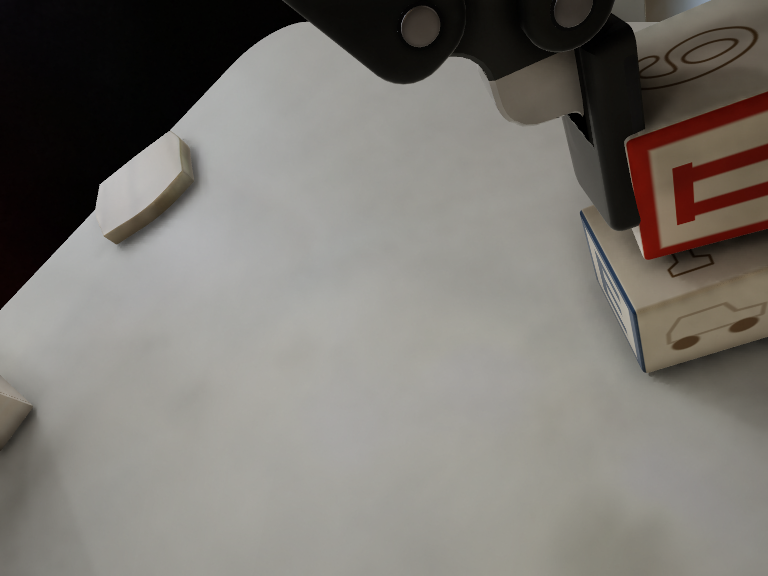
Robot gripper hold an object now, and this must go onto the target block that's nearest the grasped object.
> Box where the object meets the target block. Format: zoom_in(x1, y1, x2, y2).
zoom_in(328, 0, 768, 440)
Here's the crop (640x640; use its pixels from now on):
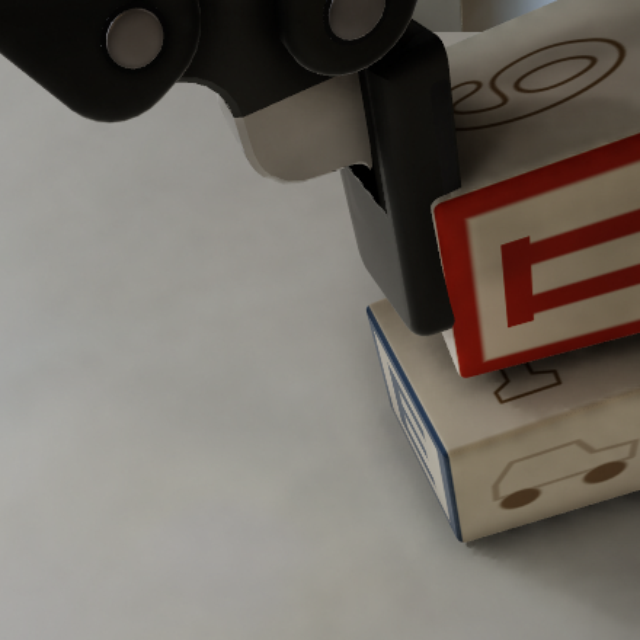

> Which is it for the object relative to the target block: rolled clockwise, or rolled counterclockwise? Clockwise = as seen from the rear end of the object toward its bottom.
clockwise

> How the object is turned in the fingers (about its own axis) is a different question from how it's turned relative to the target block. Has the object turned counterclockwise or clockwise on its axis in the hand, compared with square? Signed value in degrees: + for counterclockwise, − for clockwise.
-8

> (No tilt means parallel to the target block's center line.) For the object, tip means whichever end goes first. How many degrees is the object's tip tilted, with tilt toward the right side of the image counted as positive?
2°

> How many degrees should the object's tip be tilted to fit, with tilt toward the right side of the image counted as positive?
-2°

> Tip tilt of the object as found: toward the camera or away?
As found, the tip is tilted 5° toward the camera.

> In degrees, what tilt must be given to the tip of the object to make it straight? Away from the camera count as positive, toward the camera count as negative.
+5°

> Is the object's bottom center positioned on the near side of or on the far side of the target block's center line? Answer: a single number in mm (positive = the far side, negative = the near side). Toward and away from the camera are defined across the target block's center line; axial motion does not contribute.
8.6

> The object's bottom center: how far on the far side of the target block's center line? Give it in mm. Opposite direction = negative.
8.6
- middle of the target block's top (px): (509, 332)
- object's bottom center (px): (545, 273)
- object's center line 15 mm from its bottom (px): (543, 186)
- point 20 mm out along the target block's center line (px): (506, 230)
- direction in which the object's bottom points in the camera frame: [0.45, 0.58, 0.67]
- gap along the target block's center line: 1.8 mm
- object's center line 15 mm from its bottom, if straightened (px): (548, 192)
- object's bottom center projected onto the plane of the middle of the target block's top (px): (545, 281)
